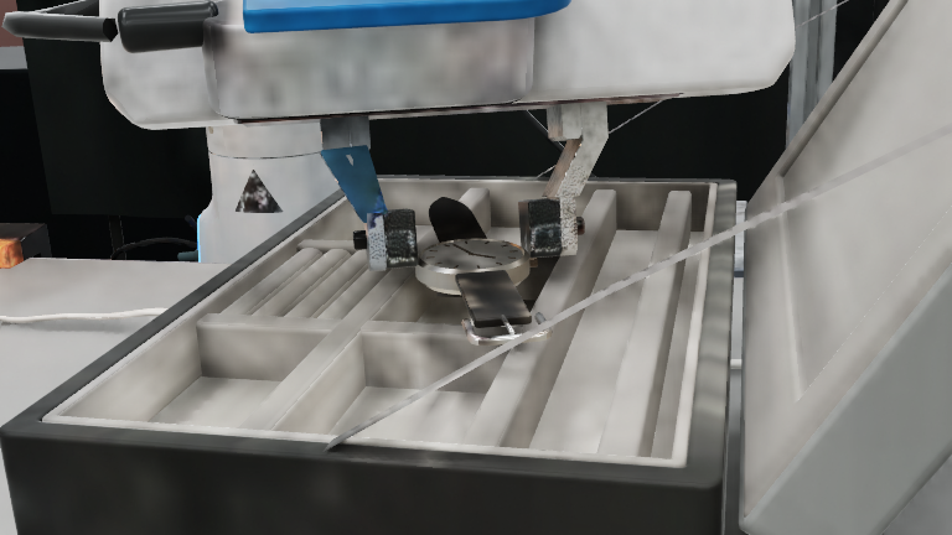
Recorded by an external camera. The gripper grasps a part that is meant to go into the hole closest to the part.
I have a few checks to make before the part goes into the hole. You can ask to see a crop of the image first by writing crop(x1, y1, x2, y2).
crop(330, 180, 670, 520)
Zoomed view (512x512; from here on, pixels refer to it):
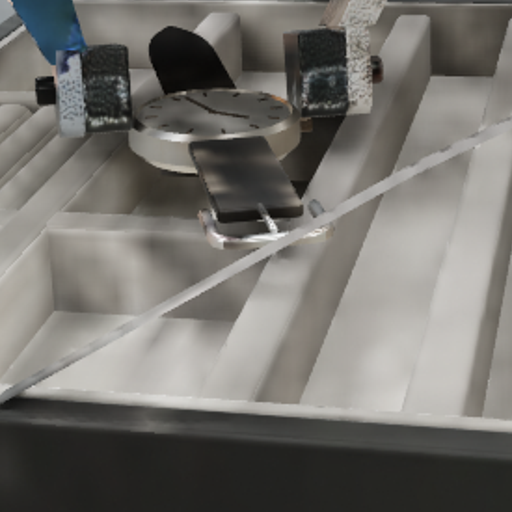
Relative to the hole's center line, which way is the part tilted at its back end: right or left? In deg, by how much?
Right, 1°
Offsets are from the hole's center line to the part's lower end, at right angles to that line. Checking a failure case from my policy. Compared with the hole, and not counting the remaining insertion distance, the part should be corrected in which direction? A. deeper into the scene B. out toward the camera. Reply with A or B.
A
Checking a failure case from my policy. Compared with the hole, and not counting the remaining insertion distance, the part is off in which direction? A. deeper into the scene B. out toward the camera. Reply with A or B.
B
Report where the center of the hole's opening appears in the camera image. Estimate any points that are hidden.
(215, 156)
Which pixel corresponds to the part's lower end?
(215, 148)
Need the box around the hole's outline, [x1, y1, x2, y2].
[60, 104, 348, 220]
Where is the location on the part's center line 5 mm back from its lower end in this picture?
(214, 125)
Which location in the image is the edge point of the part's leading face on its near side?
(216, 176)
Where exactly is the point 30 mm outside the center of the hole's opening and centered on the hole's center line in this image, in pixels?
(208, 14)
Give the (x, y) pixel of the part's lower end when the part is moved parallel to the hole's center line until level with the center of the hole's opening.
(215, 162)
